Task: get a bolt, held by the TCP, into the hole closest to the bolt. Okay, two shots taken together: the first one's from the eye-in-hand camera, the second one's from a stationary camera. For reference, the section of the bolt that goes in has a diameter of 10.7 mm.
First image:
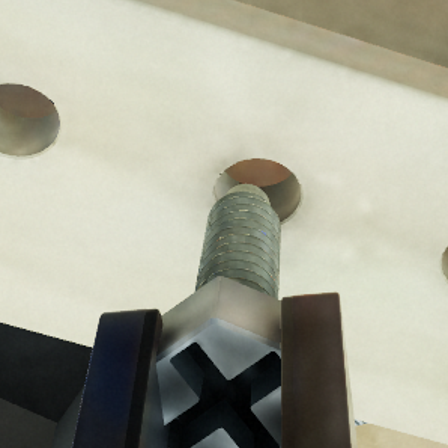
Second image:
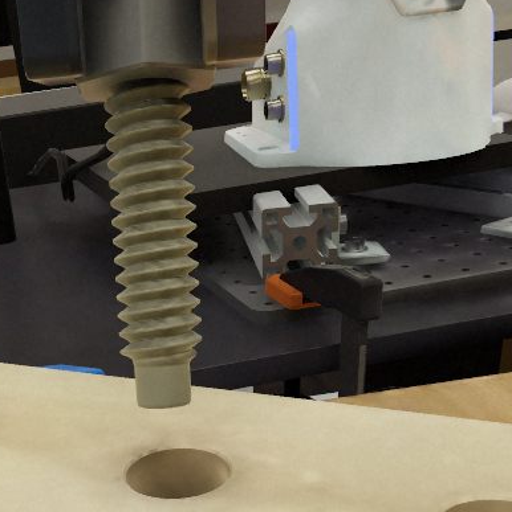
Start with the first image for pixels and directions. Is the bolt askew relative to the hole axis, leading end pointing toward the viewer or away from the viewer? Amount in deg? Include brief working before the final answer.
If it were straight, the bolt would be seen about 41° from end-on
It's seen about 24° from end-on
Its rear end leans 41 - 24 = 17° toward the viewer, so its leading end points away from the viewer
Answer: 17° away
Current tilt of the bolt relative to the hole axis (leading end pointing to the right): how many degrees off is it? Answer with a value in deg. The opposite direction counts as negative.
+2
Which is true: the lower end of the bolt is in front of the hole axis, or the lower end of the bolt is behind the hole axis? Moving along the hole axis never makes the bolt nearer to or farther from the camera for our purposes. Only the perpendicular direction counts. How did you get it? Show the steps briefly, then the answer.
The first image: leading end at [246, 205], hole at [257, 194]
The second image: leading end at [164, 405], hole at [177, 470]
Let g be the gap along the axis, d the offset away from the first image's camera, and s the offset to the right in the first image
s ≈ -1.8 mm
In the first image it looks 1.6 mm out along the axis: 0.66 g + 0.76 d + 0.01 s = 1.6
In the second image it looks 8.9 mm out along the axis: 0.87 g - 0.48 d - 0.08 s = 8.9
Solving: g = 7.6 mm, d = -4.5 mm
Answer: In front
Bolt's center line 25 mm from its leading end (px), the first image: [237, 285]
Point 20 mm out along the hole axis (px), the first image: [255, 288]
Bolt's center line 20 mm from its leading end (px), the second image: [155, 255]
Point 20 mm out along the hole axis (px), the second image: [166, 330]
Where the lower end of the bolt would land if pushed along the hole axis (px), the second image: [168, 454]
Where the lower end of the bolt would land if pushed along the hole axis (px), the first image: [247, 172]
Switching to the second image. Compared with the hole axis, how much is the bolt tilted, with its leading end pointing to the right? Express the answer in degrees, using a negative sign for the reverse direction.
-1
